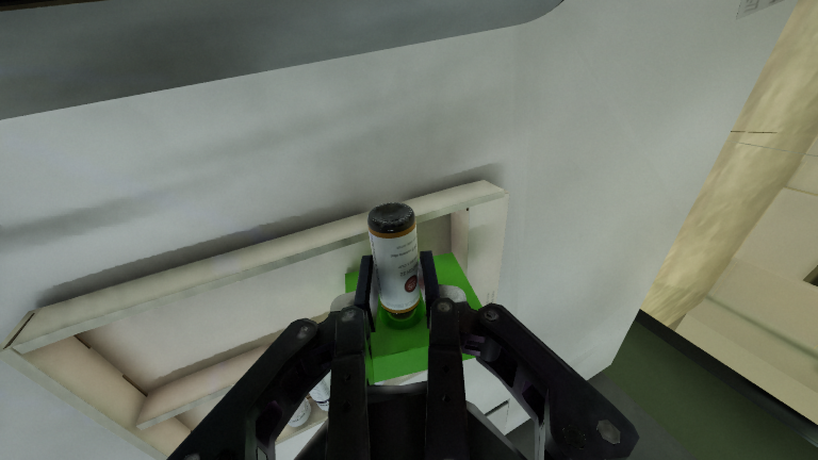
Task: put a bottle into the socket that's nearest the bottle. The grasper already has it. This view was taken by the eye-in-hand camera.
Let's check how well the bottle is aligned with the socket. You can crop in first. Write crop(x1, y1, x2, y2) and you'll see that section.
crop(310, 170, 510, 370)
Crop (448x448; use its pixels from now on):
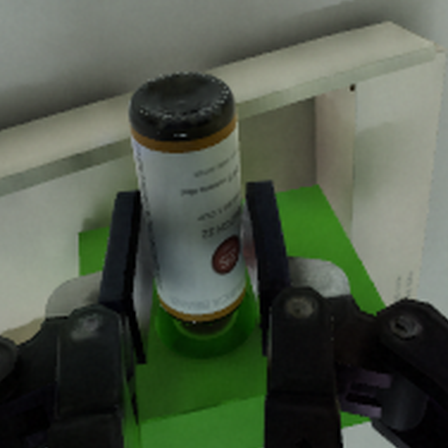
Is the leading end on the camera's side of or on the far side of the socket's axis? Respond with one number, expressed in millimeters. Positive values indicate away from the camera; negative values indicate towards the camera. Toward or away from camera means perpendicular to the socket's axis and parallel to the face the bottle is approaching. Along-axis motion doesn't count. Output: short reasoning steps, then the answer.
Leading end at (205, 312), socket at (205, 315)
Gap along the axis ≈ 4.3 mm
Pushed straight in, it lands at (206, 322)
Its miss has a component of 7.0 px towards the camera
Scale that way ≈ 2.8 px/mm
Offset = 7.0 / 2.8 = 2.5 mm
So: -2.5
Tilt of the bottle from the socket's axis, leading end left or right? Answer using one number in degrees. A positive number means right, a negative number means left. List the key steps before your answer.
Leading end at (205, 312)
50 mm back along its center line: (188, 169)
If it were straight, that would be at (184, 169)
The difference has a component of 4.4 px right
At about 4.24 px/mm, that's 4.4 / 4.24 = 1.0 mm
Its back end leans asin(1.0 / 50) = 1° that way, so its leading end points left
So: -1
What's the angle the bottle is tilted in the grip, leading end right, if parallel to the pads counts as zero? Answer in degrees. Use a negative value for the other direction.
-1
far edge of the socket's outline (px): (200, 278)
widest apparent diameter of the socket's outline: 101 px
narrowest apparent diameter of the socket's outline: 80 px
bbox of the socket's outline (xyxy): [155, 277, 256, 359]
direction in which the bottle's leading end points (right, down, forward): [0.06, 0.83, 0.55]
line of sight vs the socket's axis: 41°
